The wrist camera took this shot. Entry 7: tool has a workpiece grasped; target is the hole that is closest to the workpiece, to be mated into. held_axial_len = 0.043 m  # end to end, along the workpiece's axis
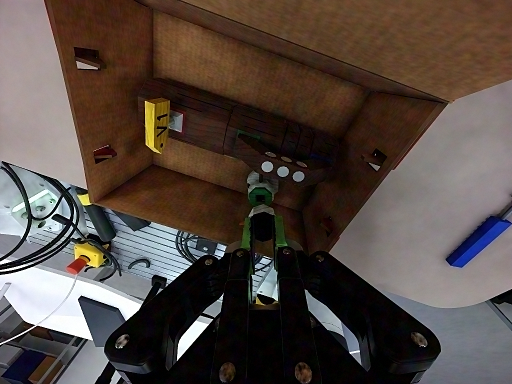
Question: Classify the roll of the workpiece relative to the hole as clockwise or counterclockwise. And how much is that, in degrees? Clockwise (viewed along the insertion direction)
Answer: Can't tell exactly from this view: probably between 2 degrees counterclockwise and 41 degrees counterclockwise. I'd look again from closer, or from another side.
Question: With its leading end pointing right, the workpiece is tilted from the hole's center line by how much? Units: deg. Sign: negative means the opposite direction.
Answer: -6
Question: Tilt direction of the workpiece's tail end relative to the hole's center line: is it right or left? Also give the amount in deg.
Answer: 6 degrees right
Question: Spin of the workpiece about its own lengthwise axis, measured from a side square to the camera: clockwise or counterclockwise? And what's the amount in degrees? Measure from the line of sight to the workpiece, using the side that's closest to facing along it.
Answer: Hard to tell from this view: somewhere between 19 degrees clockwise and 20 degrees counterclockwise. A closer look or another angle would help.
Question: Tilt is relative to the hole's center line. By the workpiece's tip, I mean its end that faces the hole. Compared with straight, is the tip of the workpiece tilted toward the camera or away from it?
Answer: The tip is tilted 6° away from the camera.
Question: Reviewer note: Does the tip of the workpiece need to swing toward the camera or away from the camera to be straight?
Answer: The tip needs to swing 6° toward the camera.
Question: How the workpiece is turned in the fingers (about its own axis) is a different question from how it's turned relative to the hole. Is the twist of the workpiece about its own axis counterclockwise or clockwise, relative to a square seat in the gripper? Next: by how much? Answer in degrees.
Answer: Unclear from this view: somewhere between 3 degrees clockwise and 36 degrees counterclockwise. A closer look or another angle would help.
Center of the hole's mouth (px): [260, 198]
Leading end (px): [261, 206]
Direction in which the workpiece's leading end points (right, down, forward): [-0.01, -0.44, 0.90]
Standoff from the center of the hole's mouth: 15 mm
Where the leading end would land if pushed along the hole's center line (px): [262, 199]
